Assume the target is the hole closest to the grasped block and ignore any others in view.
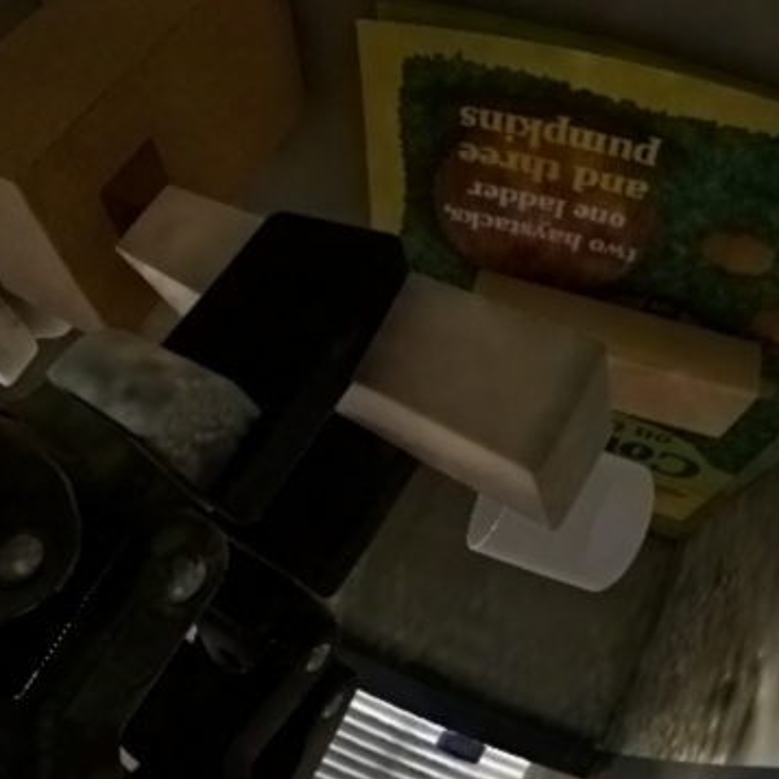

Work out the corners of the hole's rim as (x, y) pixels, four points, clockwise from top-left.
[151, 134], [186, 224], [142, 280], [97, 193]

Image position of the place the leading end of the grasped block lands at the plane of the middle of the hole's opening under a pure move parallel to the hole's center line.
[134, 238]

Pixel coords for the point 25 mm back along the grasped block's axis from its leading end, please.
[270, 301]

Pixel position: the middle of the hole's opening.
[146, 210]

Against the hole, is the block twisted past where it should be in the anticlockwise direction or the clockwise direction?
anticlockwise

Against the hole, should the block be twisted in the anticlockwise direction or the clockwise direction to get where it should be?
clockwise

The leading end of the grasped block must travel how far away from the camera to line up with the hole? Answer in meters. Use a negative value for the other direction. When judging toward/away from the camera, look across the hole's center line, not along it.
0.0004

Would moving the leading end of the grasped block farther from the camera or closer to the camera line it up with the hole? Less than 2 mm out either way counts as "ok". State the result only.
ok

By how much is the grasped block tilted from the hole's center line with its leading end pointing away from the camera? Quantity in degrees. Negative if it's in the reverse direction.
19

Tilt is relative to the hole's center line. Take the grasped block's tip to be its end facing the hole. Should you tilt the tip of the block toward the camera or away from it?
toward

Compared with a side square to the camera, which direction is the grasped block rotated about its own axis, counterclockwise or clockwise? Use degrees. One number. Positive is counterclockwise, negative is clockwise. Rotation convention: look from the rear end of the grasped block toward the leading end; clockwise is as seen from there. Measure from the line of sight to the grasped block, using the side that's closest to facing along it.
-17

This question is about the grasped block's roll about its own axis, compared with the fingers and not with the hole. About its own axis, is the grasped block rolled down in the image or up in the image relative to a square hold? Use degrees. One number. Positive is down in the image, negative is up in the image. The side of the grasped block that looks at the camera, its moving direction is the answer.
6

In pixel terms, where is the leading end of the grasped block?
[178, 256]

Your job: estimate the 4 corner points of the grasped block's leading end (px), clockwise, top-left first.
[167, 182], [235, 265], [188, 323], [111, 246]

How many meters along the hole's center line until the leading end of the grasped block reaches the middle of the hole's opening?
0.0107 m
